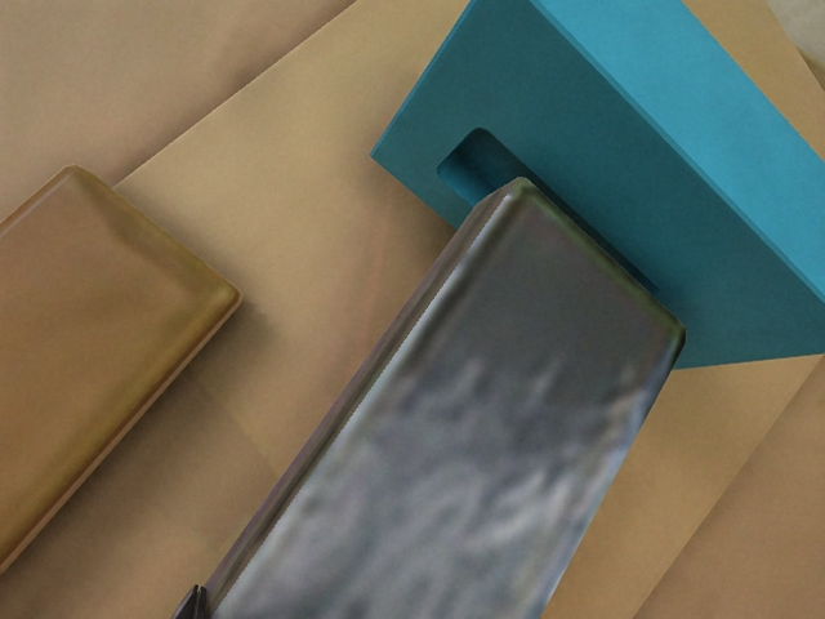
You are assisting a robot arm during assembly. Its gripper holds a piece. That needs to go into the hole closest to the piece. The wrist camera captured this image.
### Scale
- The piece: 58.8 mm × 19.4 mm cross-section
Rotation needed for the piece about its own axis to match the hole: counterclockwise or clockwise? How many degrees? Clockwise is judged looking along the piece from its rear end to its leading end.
1 degree counterclockwise
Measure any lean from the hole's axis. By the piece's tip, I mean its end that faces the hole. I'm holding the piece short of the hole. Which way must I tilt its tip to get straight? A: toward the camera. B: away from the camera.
B
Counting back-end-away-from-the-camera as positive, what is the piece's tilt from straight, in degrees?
10 degrees
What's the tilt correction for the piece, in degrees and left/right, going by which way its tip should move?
5° left
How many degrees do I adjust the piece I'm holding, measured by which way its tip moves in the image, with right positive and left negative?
-5°
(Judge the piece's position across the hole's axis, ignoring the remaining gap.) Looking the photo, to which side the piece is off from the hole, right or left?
Right
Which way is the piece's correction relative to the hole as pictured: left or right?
Left
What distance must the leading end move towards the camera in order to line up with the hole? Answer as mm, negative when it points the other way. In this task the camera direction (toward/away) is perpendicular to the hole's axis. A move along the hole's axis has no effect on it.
-1.9
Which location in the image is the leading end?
(588, 259)
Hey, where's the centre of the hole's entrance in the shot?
(545, 231)
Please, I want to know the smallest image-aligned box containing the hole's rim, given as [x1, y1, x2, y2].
[432, 122, 666, 314]
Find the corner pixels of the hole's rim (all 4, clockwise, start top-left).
(479, 122), (666, 295), (595, 314), (432, 171)
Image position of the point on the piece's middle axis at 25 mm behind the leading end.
(537, 341)
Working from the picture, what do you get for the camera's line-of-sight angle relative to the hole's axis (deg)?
51
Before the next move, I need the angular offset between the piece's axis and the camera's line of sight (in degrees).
61
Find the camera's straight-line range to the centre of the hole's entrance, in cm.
13.1 cm
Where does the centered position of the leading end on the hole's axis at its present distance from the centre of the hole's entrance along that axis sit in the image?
(539, 242)
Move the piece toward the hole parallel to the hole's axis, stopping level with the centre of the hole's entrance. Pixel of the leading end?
(593, 247)
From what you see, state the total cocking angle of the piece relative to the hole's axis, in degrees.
11
